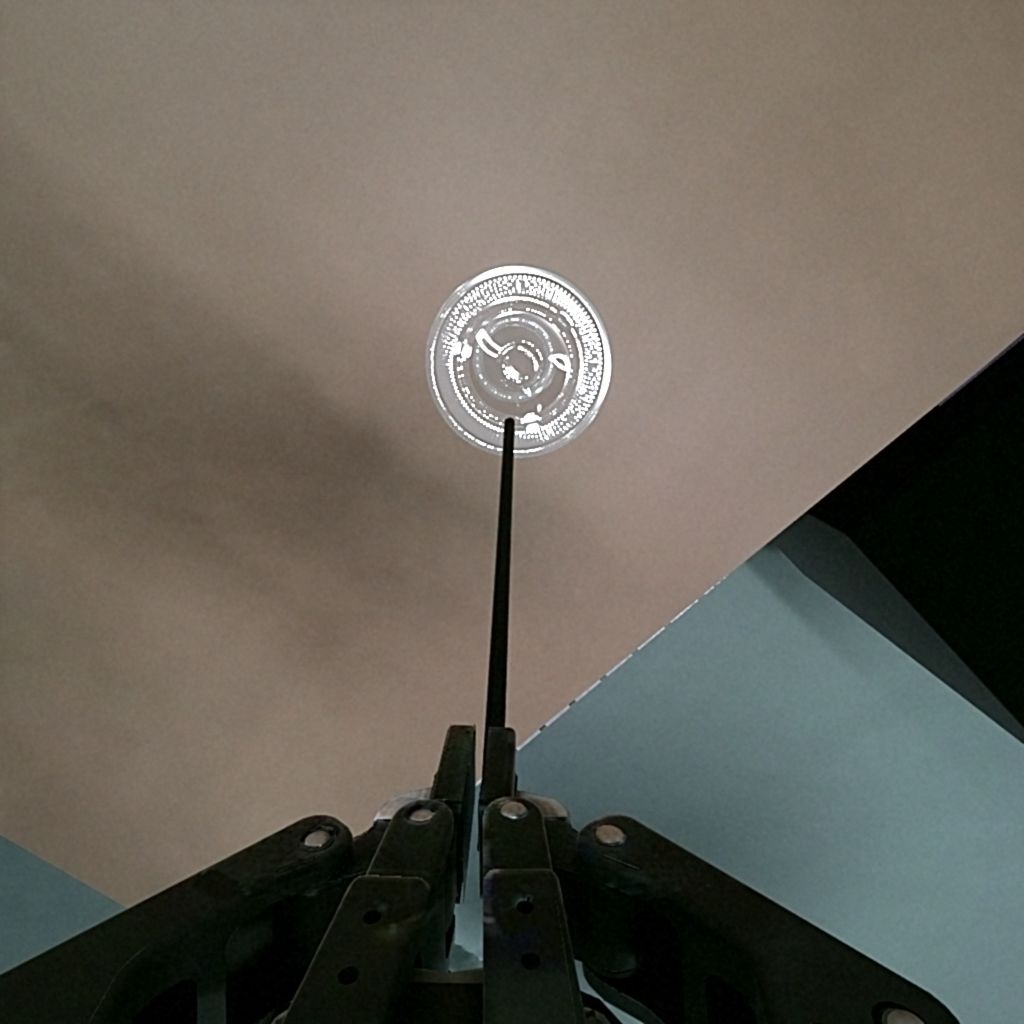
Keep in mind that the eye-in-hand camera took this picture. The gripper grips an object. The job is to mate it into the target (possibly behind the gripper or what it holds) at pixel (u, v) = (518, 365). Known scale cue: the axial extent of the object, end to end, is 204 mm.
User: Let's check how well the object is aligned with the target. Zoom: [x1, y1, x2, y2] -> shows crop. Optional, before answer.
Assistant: [210, 140, 700, 630]
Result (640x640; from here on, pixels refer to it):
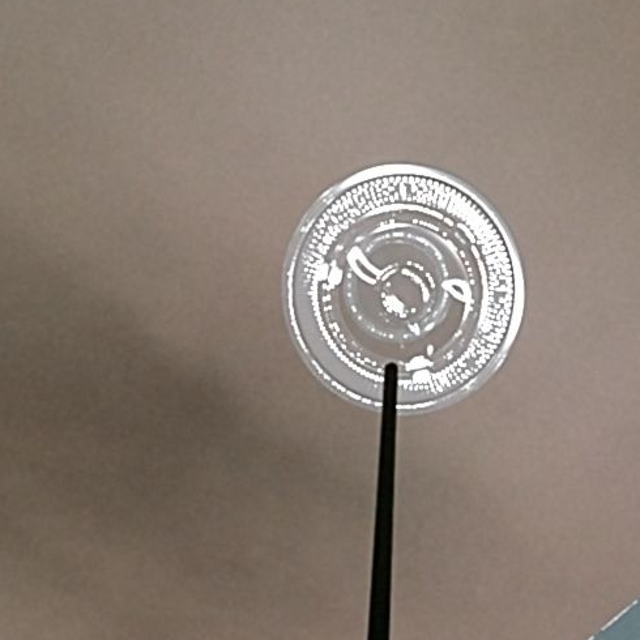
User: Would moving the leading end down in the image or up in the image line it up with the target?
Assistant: up
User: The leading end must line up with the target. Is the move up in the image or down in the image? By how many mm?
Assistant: 28.2 mm up
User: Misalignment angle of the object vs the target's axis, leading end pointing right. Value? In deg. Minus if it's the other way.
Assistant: 2
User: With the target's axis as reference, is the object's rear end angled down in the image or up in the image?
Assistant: down
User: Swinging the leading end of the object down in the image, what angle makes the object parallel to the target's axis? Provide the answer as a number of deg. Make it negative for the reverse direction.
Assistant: 22
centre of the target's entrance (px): (403, 295)
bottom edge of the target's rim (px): (403, 405)
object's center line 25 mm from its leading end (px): (389, 401)
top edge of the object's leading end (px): (391, 362)
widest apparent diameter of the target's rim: 231 px
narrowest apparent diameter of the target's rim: 222 px
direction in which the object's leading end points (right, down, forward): [0.02, -0.63, 0.78]
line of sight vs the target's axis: 2°
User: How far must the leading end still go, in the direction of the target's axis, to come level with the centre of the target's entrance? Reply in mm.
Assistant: Can't tell exactly from nearly end-on: about 2 to 34 mm. A side view would settle it.
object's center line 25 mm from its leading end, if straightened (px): (391, 377)
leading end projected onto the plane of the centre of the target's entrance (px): (391, 364)
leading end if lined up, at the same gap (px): (404, 296)
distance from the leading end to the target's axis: 28.7 mm
